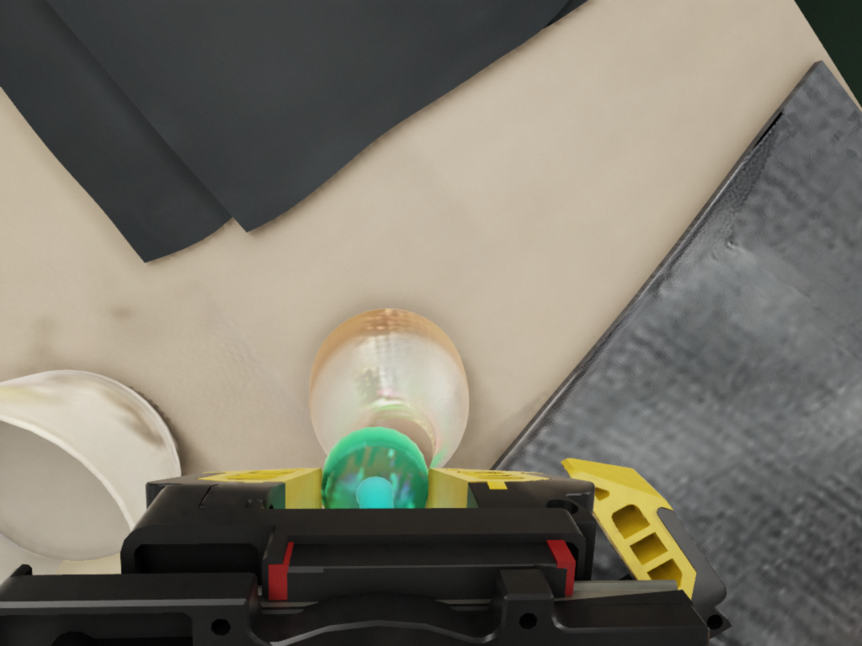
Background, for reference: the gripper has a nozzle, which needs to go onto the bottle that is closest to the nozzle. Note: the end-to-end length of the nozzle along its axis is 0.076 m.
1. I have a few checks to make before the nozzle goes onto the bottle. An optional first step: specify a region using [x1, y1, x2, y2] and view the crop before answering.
[220, 390, 460, 630]
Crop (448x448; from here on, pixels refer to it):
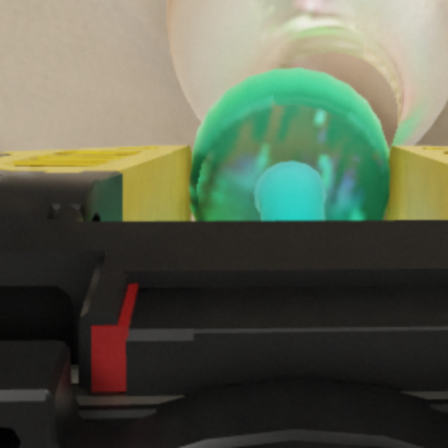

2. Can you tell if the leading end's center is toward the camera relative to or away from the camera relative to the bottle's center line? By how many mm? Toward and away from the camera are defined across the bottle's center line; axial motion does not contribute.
away, 1.7 mm

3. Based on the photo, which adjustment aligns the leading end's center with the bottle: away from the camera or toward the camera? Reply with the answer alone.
toward

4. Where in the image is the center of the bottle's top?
(329, 118)

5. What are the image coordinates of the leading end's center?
(290, 158)

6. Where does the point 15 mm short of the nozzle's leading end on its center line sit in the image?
(290, 200)

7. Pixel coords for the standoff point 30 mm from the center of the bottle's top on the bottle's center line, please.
(340, 197)

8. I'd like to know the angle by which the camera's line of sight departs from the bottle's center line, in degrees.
22.8°

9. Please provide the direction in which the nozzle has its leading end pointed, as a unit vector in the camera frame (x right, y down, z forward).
[-0.09, -0.19, 0.98]

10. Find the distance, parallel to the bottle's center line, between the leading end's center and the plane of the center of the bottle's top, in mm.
10.7 mm

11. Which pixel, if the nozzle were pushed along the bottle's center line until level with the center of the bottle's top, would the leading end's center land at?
(289, 132)

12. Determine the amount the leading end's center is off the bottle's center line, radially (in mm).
7.4 mm
